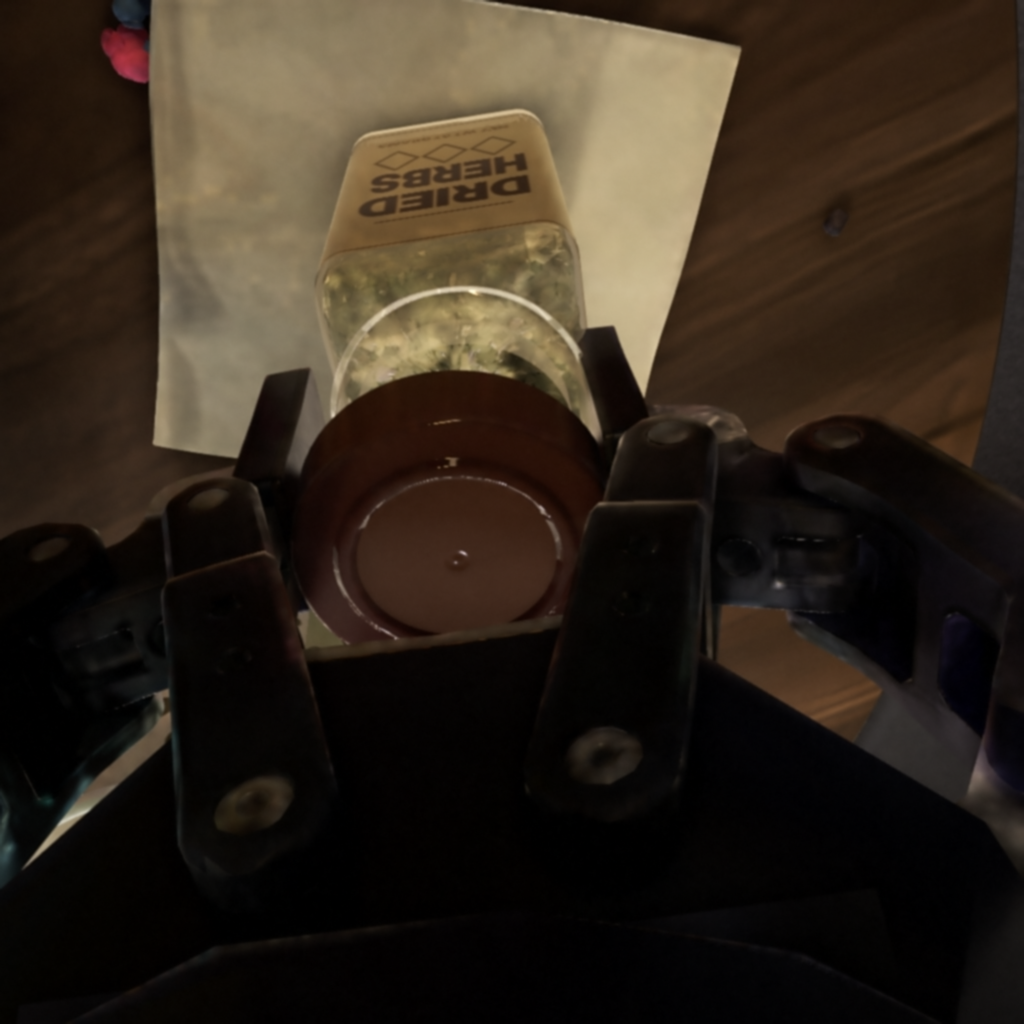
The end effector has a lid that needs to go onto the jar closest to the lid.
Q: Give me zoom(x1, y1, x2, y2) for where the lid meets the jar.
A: zoom(210, 260, 670, 720)
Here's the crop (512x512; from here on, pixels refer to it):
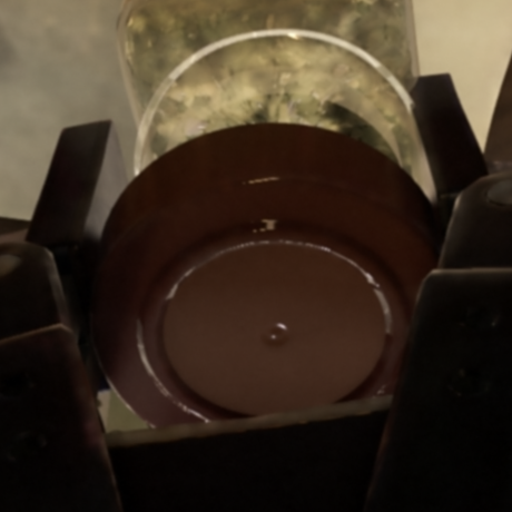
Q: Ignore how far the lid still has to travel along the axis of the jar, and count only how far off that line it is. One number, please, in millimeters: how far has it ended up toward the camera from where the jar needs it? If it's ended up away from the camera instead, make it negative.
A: -7.3 mm
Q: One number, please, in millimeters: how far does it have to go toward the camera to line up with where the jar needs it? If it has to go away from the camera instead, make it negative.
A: +7.3 mm
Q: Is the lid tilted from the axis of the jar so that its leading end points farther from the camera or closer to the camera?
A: Closer
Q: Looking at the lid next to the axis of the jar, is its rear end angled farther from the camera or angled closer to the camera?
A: Farther
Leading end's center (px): (273, 274)
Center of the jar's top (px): (283, 205)
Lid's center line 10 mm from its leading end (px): (275, 322)
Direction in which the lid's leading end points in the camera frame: [-0.06, -0.59, 0.80]
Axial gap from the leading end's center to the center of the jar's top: 5.0 mm
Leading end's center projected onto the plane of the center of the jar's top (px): (273, 253)
